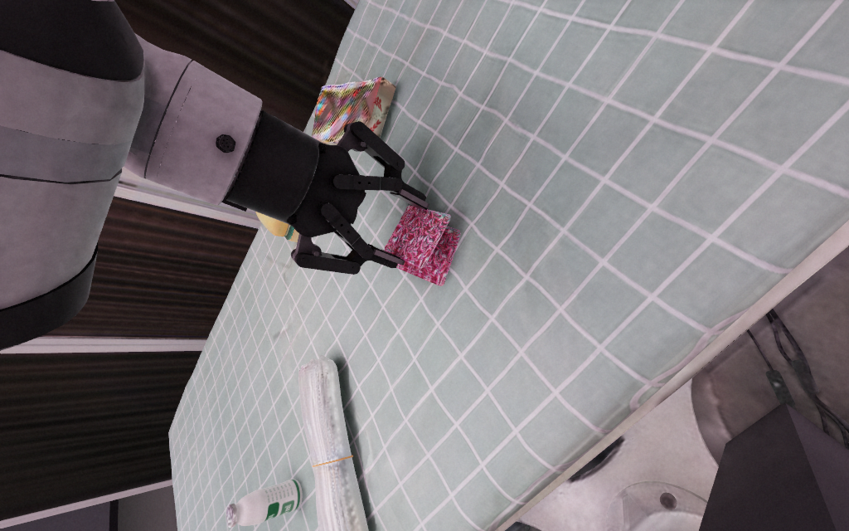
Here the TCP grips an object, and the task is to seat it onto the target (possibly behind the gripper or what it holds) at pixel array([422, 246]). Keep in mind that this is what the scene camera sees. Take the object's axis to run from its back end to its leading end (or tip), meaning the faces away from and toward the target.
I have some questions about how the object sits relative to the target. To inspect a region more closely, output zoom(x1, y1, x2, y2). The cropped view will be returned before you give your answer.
zoom(320, 190, 460, 330)
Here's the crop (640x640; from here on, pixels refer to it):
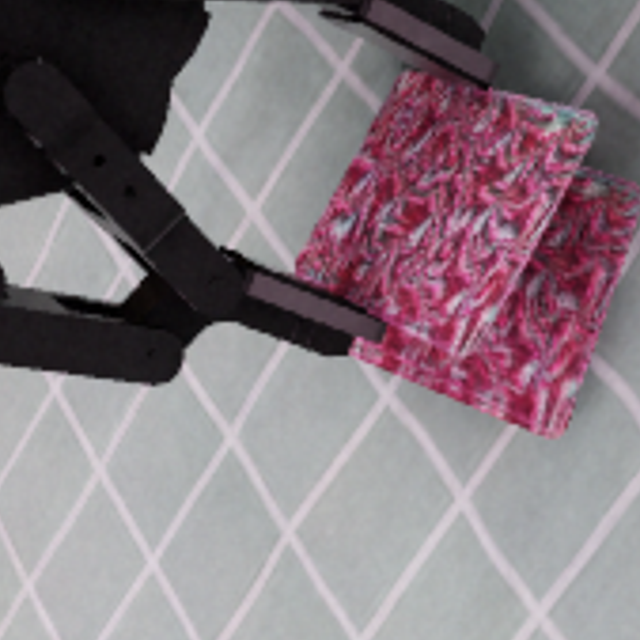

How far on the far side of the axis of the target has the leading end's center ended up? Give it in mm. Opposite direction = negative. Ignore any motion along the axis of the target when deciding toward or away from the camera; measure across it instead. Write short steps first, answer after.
Leading end at (411, 243), target at (469, 259)
Gap along the axis ≈ 19.4 mm
Pushed straight on, it lands at (470, 259)
Its miss has a component of 1.2 px to the near side
Scale that way ≈ 3.06 px/mm
Offset = 1.2 / 3.06 = 0.4 mm
Answer: -0.4

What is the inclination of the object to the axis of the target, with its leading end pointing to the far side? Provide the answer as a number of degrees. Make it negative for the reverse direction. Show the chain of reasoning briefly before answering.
Leading end at (411, 243)
10 mm back along its center line: (378, 222)
If it were straight, that would be at (378, 235)
The difference has a component of 5.5 px to the far side
At about 3.05 px/mm, that's 5.5 / 3.05 = 1.8 mm
Its back end leans asin(1.8 / 10) = 10° that way, so its leading end points to the near side
Answer: -10

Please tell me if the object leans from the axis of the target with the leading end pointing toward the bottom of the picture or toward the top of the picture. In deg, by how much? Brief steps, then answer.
Leading end at (411, 243)
10 mm back along its center line: (378, 222)
If it were straight, that would be at (378, 235)
The difference has a component of 12.4 px toward the top of the picture
At about 4.59 px/mm, that's 12.4 / 4.59 = 2.7 mm
Its back end leans asin(2.7 / 10) = 16° that way, so its leading end points toward the bottom of the picture
Answer: 16° down

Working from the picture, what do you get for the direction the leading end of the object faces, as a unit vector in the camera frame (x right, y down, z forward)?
[0.70, 0.44, 0.57]

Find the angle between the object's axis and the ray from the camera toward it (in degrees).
59

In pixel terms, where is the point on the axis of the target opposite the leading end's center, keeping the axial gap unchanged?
(409, 243)
